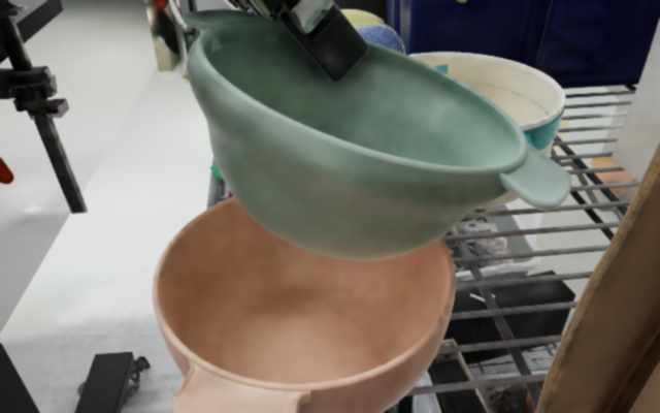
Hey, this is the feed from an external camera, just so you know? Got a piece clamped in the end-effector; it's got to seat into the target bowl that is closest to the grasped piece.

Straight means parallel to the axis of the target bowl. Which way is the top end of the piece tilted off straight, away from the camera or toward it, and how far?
Away from the camera, 3.1 degrees
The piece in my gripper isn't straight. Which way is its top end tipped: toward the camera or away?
Away from the camera.
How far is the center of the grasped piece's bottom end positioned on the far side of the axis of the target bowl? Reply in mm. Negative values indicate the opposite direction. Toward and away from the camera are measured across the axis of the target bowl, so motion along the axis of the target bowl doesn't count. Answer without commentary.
+14
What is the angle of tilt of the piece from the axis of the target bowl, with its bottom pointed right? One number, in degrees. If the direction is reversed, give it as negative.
-17.3
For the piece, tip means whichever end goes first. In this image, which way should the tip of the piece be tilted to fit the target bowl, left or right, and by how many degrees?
Right, 17.3 degrees
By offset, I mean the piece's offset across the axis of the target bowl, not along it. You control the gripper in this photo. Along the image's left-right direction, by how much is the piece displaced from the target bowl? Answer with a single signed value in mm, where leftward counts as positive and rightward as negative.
-9 mm
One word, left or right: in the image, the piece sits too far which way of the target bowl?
right
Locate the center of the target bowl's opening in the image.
(305, 262)
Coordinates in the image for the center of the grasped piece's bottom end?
(327, 200)
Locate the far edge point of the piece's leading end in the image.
(323, 155)
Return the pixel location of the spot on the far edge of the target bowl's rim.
(305, 184)
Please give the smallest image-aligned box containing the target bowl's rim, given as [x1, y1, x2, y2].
[159, 184, 450, 383]
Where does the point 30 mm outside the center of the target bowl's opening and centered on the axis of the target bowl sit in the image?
(303, 201)
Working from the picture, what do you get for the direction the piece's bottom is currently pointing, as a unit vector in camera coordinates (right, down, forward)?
[-0.29, 0.82, 0.50]
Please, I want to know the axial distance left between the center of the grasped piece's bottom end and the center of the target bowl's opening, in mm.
20 mm
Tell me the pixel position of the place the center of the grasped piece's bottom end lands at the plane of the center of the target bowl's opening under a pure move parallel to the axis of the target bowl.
(327, 239)
